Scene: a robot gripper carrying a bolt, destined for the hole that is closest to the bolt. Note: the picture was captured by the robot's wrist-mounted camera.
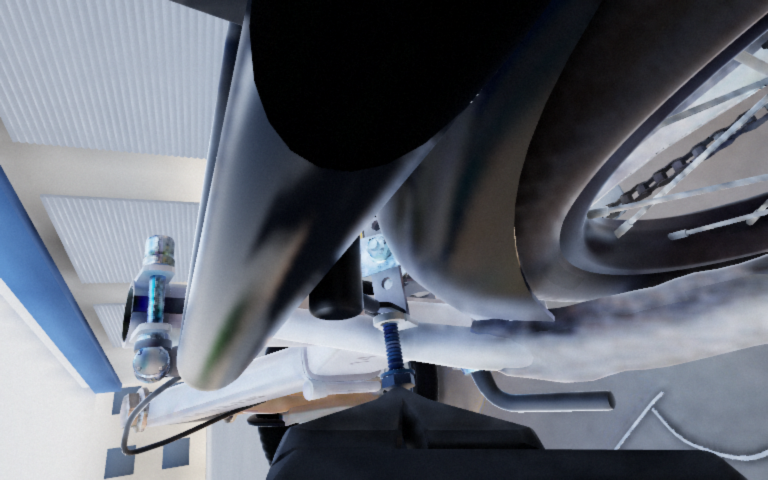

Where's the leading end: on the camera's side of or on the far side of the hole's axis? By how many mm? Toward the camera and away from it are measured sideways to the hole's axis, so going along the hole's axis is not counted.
7.4 mm to the camera's side
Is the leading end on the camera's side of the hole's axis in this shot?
Yes
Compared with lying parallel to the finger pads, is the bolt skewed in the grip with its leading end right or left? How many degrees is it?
8 degrees left
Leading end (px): (389, 325)
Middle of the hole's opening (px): (389, 323)
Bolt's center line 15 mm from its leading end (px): (396, 367)
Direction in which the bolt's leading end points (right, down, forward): [-0.14, -0.85, 0.51]
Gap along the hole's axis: 2.7 mm
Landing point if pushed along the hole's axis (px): (388, 318)
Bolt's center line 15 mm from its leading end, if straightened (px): (396, 368)
